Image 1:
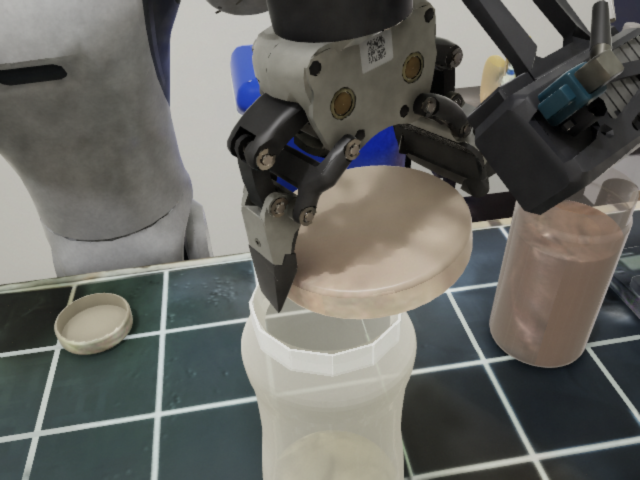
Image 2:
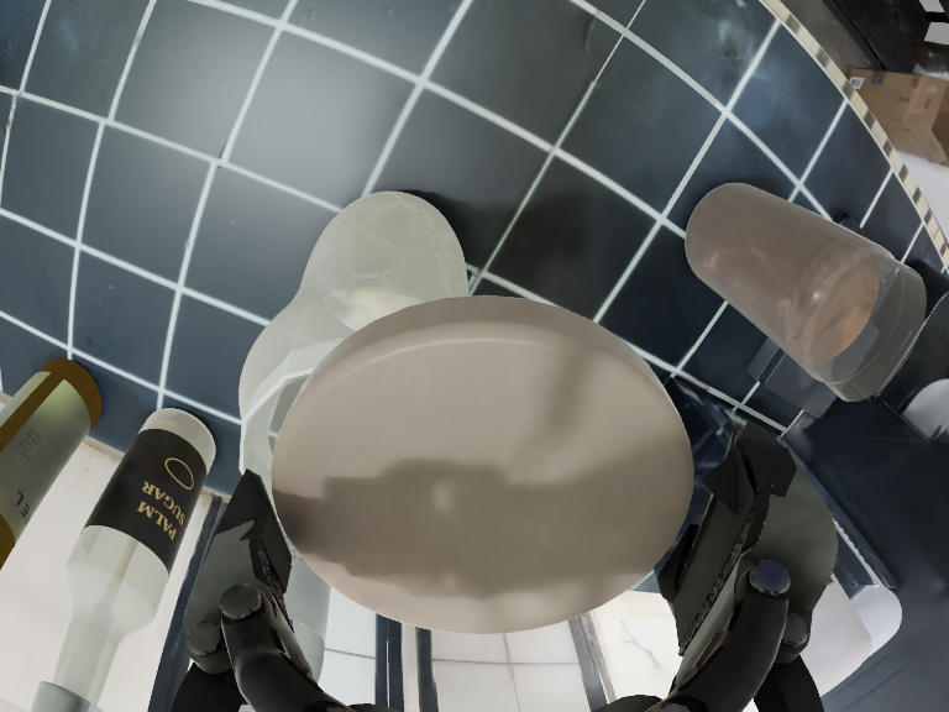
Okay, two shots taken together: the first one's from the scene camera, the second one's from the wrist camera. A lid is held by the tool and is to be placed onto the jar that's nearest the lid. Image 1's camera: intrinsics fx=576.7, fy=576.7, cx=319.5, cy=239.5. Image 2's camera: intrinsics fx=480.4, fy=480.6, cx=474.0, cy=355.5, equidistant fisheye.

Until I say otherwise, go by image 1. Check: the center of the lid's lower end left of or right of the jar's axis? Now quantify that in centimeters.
Right, 2.15 cm

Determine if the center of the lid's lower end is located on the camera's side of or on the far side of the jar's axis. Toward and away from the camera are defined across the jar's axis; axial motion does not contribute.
Far side

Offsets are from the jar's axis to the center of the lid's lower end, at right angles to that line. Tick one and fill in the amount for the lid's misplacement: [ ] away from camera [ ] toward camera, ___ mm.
Away from camera, 26.1 mm

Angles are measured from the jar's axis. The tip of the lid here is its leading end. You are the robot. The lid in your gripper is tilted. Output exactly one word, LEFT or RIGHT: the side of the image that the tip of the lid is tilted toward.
RIGHT

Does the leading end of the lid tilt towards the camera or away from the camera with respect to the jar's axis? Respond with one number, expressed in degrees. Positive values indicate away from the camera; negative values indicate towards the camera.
+2

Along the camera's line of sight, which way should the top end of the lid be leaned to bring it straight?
Away from the camera

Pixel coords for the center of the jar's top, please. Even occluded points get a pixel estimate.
(326, 297)

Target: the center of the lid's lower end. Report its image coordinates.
(368, 246)

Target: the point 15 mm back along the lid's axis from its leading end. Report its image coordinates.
(365, 224)

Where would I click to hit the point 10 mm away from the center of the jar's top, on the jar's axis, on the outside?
(326, 282)

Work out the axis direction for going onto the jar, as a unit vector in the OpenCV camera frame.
[0.03, 0.80, 0.60]

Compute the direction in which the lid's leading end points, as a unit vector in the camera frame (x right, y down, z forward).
[0.16, 0.77, 0.62]

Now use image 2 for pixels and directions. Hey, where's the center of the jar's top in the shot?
(365, 474)

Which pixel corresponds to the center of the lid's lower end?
(482, 481)

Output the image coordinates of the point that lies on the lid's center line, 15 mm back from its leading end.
(482, 521)

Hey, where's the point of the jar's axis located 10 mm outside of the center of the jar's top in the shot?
(363, 498)

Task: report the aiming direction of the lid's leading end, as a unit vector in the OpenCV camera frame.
[0.01, -0.45, 0.89]

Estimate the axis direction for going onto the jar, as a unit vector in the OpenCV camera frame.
[-0.12, -0.50, 0.86]

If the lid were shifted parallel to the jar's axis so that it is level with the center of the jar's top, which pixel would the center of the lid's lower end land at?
(477, 451)

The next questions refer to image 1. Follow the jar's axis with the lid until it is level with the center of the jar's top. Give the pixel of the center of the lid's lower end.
(367, 264)

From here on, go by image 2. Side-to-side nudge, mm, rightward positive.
-33.0 mm

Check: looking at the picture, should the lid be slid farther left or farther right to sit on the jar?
Farther left
